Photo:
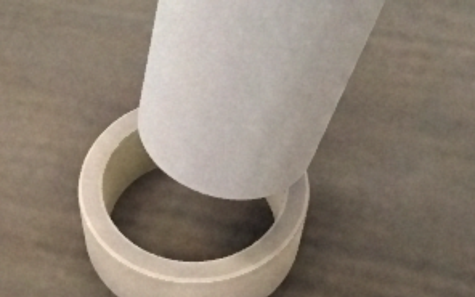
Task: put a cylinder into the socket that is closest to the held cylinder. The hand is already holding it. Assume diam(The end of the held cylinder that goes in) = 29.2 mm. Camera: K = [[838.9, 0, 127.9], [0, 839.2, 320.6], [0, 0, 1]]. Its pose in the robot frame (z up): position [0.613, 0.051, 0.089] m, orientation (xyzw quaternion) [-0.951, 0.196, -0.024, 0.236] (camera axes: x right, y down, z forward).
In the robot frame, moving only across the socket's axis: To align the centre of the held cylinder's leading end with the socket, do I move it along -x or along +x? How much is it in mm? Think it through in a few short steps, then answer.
Move right ≈ -5.0 mm, along [0.88, -0.47, 0.00]
Move farther from the camera ≈ -0.5 mm, along [0.47, 0.88, 0.00]
x: -5.0 × 0.88 + -0.5 × 0.47 = -4.6 mm
Final answer: -x, 4.6 mm

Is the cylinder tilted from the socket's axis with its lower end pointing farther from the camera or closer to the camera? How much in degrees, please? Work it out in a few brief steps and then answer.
If it were straight, the cylinder would be seen about 40° from end-on
It's seen about 45° from end-on
Its upper end leans 45 - 40 = 5° farther from the camera, so its lower end points closer to the camera
Final answer: Closer, 5 degrees

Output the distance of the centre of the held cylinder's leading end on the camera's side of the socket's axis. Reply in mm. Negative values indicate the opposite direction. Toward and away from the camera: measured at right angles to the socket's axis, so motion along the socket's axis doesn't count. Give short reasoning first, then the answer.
Lower end at (226,129), socket at (193,181)
Gap along the axis ≈ 13.5 mm
Pushed straight in, it lands at (221,180)
Its miss has a component of 2.4 px farther from the camera
Scale that way ≈ 4.59 px/mm
Offset = 2.4 / 4.59 = 0.5 mm
Final answer: -0.5

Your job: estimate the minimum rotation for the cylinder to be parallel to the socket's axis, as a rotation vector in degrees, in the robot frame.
[-1, -10, 0]

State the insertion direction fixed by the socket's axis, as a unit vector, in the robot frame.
[0.00, 0.00, -1.00]
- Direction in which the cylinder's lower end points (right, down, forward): [-0.12, 0.50, 0.85]
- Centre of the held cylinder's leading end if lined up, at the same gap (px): (194,131)
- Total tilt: 10 degrees
